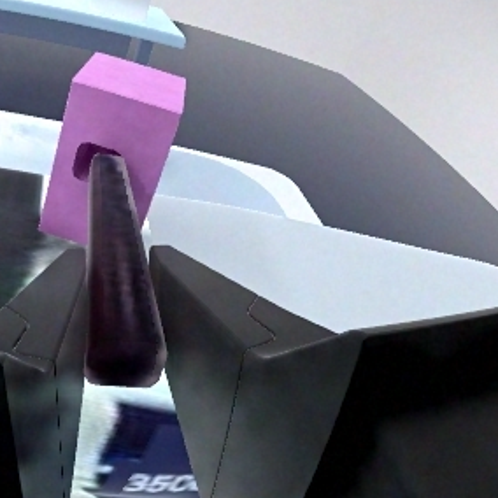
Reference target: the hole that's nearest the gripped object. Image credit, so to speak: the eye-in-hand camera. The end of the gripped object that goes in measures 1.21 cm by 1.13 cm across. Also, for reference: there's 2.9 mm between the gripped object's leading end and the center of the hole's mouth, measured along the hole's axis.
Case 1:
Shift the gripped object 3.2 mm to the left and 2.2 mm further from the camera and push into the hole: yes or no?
No. Tilt the gripped object's back end 11° to the left and 5° further from the camera, pivoting on its leading end. Roll it 7° clockwise, as seen from its back end. Then make that move, and guide it straight in.
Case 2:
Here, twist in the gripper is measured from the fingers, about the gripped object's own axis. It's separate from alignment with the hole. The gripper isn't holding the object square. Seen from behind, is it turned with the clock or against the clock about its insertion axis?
It's turned with the clock.
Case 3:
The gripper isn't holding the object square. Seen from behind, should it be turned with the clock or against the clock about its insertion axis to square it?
It should be turned against the clock.
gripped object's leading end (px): [106, 167]
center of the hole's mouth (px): [96, 165]
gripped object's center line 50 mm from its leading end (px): [115, 256]
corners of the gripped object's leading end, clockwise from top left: [92, 151], [124, 154], [119, 183], [88, 180]
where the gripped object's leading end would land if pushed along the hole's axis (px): [108, 163]
